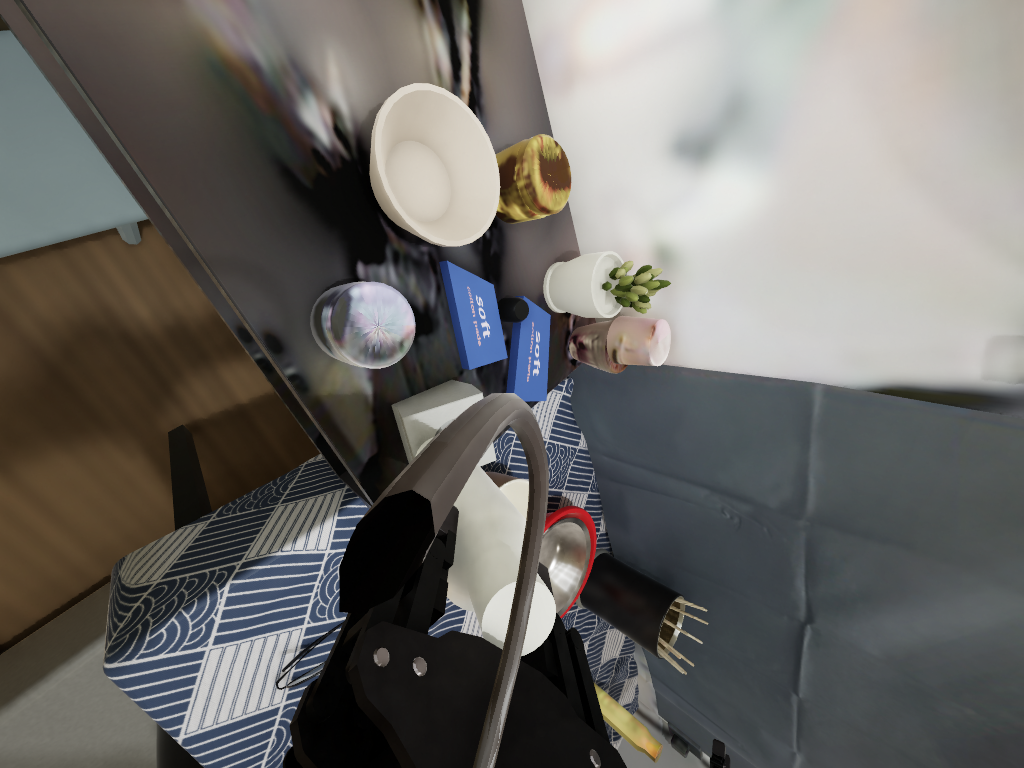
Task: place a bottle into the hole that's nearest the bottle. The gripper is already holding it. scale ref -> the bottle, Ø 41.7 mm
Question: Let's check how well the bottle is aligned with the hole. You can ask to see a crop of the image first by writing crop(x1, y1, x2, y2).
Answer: crop(290, 330, 580, 620)
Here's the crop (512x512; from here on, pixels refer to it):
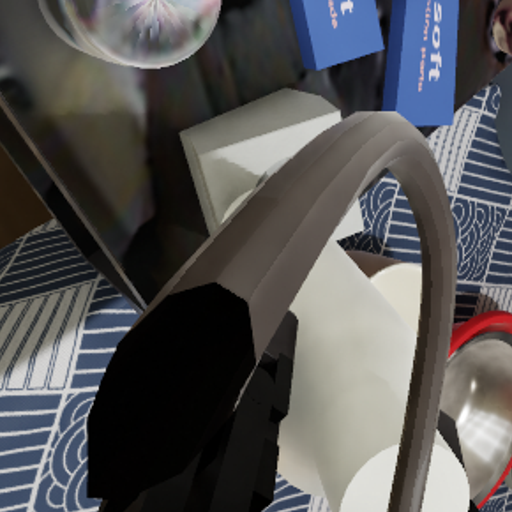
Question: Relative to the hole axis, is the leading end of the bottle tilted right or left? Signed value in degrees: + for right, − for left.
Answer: +6
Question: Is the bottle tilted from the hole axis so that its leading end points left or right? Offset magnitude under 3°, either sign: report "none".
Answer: right
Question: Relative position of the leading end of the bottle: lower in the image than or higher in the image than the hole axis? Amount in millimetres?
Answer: lower, 11 mm
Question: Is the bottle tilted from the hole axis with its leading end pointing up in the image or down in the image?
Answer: down
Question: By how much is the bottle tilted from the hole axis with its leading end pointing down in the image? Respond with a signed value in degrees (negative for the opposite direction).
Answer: +12
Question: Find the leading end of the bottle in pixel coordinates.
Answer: (266, 231)
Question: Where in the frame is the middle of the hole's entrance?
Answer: (296, 197)
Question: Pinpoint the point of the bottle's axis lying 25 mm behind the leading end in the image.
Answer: (273, 245)
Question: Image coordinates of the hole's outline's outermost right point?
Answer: (338, 189)
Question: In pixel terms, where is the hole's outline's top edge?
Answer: (295, 155)
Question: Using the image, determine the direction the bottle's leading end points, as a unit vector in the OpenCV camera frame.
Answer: [-0.30, -0.04, 0.95]
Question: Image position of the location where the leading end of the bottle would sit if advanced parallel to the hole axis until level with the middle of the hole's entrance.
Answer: (262, 224)
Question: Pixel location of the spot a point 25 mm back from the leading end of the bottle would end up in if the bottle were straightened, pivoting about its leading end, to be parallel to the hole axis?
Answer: (280, 255)
